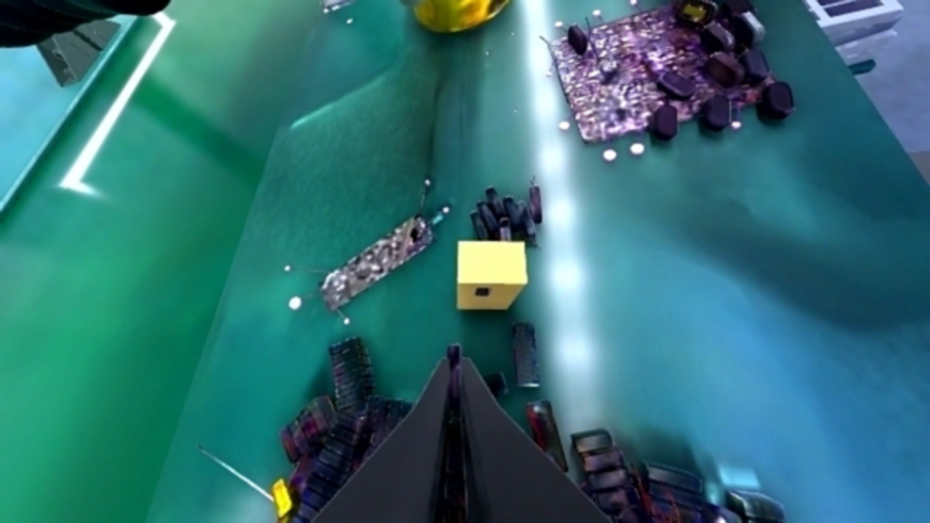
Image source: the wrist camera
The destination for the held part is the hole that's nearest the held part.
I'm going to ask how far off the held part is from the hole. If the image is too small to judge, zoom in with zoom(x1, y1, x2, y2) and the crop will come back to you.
zoom(370, 240, 600, 470)
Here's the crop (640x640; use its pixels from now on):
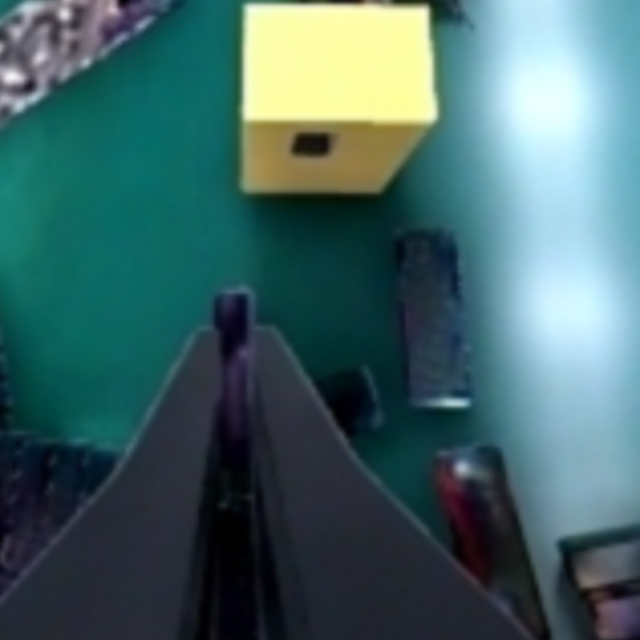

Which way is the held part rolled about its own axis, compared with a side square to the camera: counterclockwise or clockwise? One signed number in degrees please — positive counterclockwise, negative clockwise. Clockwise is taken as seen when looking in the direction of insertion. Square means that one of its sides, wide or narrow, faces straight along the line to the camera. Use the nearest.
1

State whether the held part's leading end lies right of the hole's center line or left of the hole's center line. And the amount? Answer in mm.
10.9 mm left

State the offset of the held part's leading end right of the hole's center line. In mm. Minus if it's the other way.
-10.9

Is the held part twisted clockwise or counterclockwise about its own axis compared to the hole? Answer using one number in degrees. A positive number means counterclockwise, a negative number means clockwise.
1

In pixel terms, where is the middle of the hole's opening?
(313, 145)

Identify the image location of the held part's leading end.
(234, 289)

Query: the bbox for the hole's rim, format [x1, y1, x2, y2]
[290, 133, 338, 155]

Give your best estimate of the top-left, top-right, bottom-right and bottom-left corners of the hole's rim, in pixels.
(296, 133), (338, 133), (328, 155), (290, 155)

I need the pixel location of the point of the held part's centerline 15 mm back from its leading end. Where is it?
(234, 411)

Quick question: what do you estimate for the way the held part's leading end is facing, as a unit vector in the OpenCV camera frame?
[-0.02, -0.93, 0.37]

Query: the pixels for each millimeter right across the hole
7.0

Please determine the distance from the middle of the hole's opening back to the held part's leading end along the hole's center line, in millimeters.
20.4

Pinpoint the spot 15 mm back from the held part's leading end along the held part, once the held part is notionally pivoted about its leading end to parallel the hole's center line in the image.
(232, 412)

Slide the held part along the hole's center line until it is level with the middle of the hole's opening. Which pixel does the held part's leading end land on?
(236, 142)
